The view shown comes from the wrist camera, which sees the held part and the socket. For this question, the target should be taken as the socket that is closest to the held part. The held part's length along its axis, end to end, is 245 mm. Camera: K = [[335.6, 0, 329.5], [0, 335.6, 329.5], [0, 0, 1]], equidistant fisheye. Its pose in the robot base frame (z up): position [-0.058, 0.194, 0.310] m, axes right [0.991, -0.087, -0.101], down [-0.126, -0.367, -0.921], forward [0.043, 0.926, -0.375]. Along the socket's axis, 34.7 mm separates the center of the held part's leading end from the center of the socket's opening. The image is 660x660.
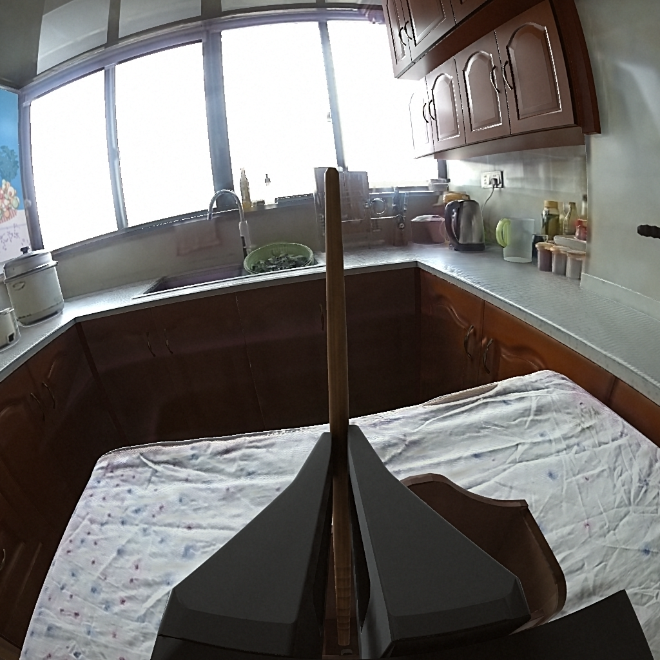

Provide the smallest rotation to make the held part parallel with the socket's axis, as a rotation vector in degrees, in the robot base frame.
[7, -4, 0]
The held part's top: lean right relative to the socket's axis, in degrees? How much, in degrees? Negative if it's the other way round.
4
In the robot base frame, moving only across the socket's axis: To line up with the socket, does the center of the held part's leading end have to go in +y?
No
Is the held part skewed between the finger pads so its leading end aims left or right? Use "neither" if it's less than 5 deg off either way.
neither
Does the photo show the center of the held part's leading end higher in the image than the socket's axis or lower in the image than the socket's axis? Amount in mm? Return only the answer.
Higher, 2 mm
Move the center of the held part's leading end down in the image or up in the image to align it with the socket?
Down
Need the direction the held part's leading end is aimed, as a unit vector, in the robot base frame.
[-0.08, -0.13, -0.99]
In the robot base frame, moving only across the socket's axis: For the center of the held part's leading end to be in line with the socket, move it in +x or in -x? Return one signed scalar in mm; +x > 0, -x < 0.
-1
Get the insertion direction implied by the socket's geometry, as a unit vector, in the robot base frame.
[0.00, 0.00, -1.00]
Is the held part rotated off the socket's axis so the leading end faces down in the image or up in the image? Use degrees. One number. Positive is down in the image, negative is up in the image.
8
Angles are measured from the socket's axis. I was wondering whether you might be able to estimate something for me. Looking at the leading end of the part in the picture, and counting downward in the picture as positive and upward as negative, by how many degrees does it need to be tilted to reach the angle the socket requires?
-8°
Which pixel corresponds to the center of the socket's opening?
(346, 653)
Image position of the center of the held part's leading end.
(343, 641)
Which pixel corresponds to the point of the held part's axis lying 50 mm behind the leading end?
(343, 608)
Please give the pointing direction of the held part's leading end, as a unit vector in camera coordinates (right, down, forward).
[0.03, 0.97, 0.25]
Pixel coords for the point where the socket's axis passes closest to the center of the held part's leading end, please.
(343, 643)
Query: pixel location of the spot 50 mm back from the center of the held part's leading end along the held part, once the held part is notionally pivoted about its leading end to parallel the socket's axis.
(337, 619)
